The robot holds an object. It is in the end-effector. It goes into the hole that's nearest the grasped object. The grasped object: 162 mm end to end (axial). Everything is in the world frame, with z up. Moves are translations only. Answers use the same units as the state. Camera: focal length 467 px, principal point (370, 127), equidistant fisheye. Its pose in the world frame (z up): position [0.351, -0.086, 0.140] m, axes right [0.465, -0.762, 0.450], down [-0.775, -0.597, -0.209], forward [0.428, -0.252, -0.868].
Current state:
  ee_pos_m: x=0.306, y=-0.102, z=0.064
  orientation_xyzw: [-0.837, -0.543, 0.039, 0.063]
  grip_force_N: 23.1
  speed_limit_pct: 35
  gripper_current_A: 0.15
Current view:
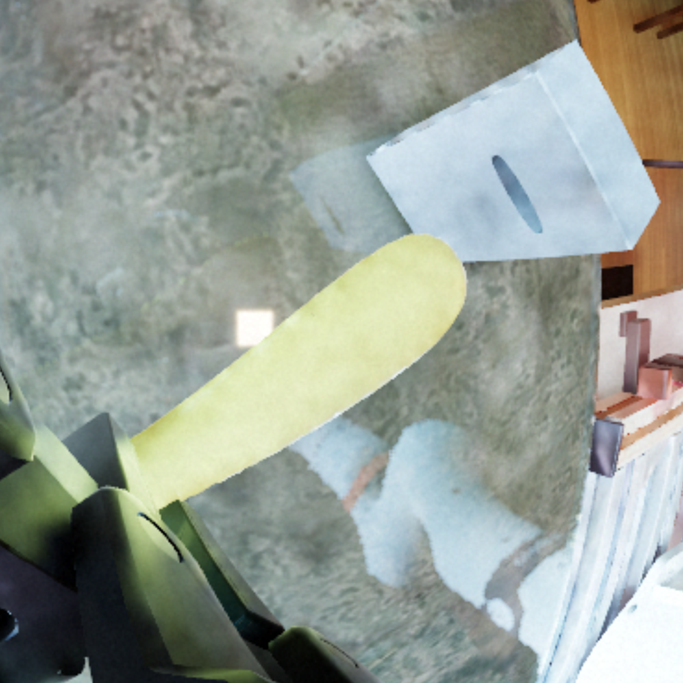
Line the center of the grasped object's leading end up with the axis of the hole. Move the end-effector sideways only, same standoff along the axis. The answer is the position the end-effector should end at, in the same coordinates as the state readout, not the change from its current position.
x=0.305, y=-0.104, z=0.060
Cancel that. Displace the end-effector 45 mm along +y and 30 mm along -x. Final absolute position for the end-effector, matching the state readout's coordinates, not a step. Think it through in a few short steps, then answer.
Now at x=0.306, y=-0.102, z=0.064
Move by x=-0.030, y=0.045, z=0.000
x: 0.306 - 0.030 = 0.276
y: -0.102 + 0.045 = -0.057
z: 0.064 + 0.000 = 0.064
=> x=0.276, y=-0.057, z=0.064
